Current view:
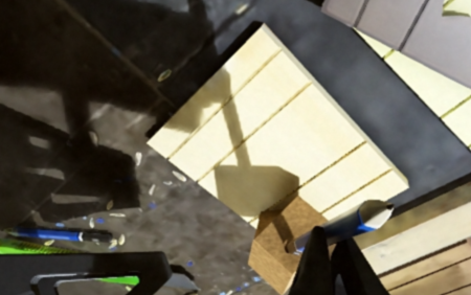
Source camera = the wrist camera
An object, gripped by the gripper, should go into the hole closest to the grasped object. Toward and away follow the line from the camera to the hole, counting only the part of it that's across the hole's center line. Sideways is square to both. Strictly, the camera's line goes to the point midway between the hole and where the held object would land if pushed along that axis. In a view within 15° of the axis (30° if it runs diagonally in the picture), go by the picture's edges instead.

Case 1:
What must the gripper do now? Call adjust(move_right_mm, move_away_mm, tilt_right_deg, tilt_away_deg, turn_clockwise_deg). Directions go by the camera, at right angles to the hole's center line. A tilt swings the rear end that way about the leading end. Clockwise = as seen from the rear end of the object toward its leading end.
adjust(-1.7, 0.7, -7, 16, 0)
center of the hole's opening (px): (290, 246)
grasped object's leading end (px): (293, 247)
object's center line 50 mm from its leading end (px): (314, 239)
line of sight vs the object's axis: 11 deg
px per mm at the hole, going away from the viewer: 1.7
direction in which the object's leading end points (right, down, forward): [-0.17, 0.31, 0.94]
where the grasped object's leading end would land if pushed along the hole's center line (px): (293, 248)
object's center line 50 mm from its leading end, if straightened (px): (312, 205)
